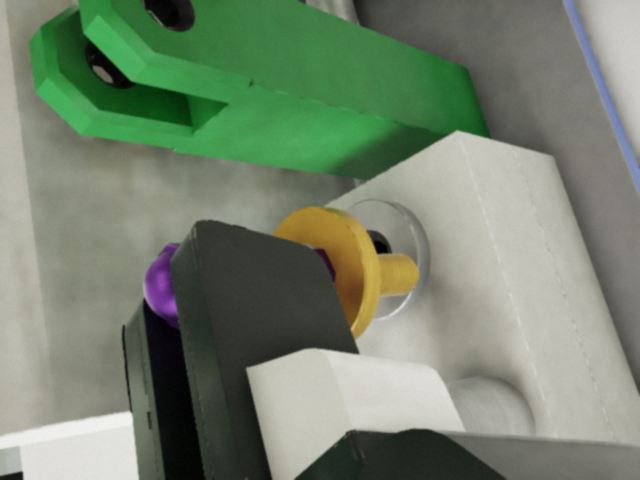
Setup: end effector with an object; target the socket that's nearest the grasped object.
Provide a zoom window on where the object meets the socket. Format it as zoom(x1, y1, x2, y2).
zoom(260, 100, 540, 380)
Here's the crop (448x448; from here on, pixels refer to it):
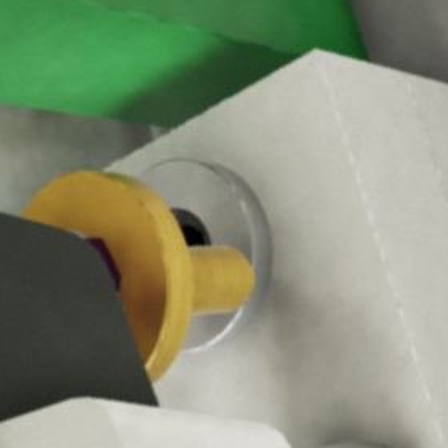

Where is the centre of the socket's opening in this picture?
(175, 255)

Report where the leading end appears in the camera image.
(239, 278)

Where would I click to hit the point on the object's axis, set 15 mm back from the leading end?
(160, 282)

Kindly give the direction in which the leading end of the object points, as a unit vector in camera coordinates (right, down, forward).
[0.69, 0.01, 0.72]

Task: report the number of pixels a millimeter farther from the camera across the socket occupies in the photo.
5.7

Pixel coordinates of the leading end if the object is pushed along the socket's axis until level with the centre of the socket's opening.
(255, 278)

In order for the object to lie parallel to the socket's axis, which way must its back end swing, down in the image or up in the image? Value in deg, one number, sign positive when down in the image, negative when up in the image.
-1

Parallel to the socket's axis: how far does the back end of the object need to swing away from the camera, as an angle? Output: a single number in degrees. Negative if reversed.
1

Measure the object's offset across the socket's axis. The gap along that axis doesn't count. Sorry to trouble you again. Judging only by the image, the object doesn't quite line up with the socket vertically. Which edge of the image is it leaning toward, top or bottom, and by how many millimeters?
Bottom, 2.9 mm

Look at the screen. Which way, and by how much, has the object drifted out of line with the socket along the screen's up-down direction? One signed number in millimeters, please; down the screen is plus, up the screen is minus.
+2.9 mm

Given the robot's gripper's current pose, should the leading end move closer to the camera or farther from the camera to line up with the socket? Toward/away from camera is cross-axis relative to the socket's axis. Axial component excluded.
Farther

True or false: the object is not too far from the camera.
True
